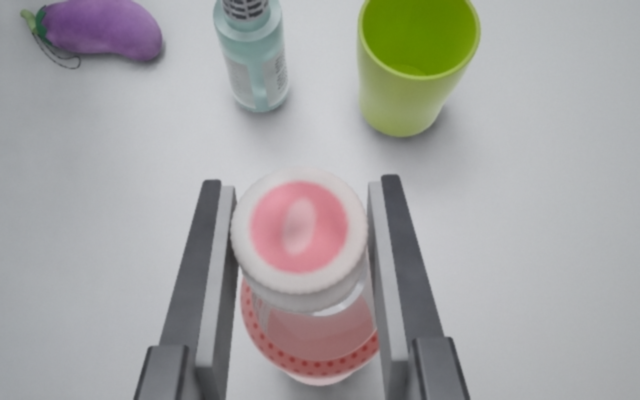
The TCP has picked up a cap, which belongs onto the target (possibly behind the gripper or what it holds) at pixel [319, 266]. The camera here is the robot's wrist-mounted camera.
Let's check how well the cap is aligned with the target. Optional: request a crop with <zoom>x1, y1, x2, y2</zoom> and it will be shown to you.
<zoom>140, 100, 440, 400</zoom>
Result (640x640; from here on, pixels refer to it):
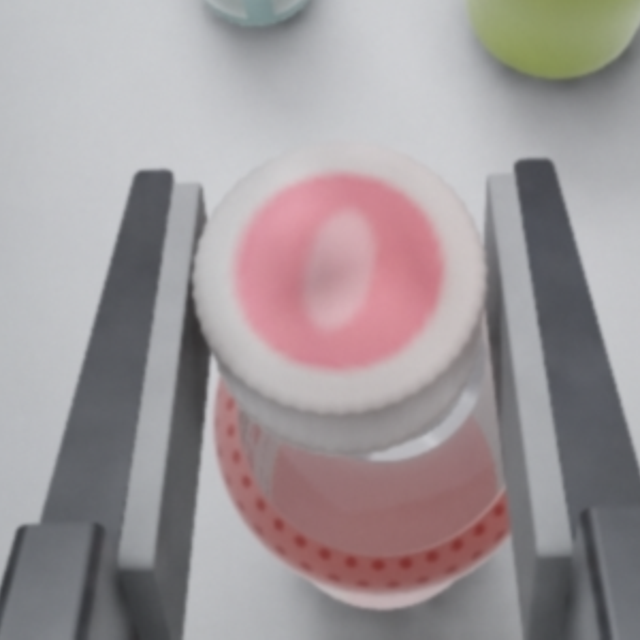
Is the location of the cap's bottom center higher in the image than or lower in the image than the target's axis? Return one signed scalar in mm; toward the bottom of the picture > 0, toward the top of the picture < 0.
5.5
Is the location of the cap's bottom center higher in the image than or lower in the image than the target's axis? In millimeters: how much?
Lower, 5.5 mm
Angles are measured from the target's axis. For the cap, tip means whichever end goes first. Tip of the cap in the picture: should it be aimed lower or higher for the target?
higher
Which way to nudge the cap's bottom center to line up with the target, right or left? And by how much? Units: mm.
Right, 4.1 mm
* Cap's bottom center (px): (346, 324)
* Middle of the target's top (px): (381, 355)
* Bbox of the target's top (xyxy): [277, 256, 485, 460]
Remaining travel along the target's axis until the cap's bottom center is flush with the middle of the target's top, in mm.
Unclear from nearly end-on: probably 29 to 48 mm. A look from the side would help.
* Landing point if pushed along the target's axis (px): (353, 392)
